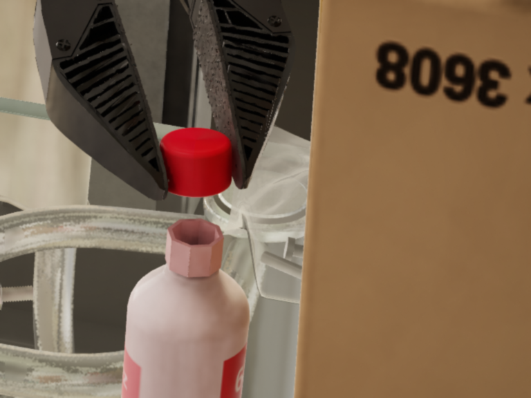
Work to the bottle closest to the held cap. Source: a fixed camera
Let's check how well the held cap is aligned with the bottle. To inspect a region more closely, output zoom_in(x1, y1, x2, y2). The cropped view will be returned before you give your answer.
zoom_in(100, 80, 290, 270)
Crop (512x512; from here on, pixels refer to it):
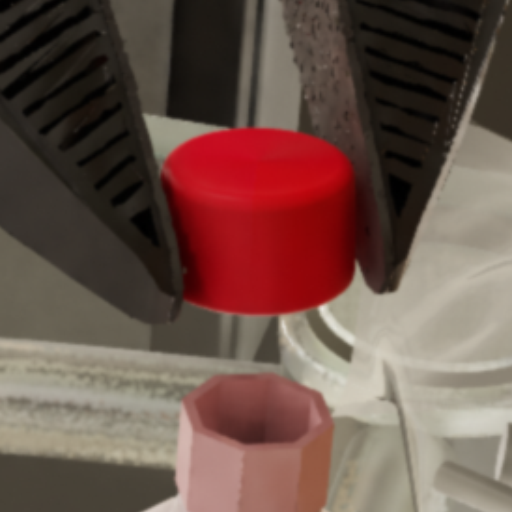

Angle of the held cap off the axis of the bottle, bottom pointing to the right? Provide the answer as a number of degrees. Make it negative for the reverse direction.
3

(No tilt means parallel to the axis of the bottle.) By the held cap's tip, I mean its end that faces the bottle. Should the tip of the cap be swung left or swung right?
It should be swung left.

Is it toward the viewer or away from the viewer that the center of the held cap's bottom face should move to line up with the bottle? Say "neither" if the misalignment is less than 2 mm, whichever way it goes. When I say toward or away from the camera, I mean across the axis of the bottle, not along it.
Toward

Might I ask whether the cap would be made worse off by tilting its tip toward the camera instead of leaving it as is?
Yes

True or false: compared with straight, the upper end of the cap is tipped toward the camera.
False
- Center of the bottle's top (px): [259, 411]
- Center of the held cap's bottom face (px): [256, 278]
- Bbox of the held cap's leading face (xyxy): [157, 237, 354, 320]
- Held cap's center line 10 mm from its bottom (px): [257, 203]
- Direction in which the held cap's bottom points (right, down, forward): [-0.03, 0.90, 0.43]
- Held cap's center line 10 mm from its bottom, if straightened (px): [261, 207]
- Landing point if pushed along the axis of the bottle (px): [246, 398]
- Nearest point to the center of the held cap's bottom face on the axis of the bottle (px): [268, 291]
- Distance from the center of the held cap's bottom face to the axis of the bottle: 3.3 mm
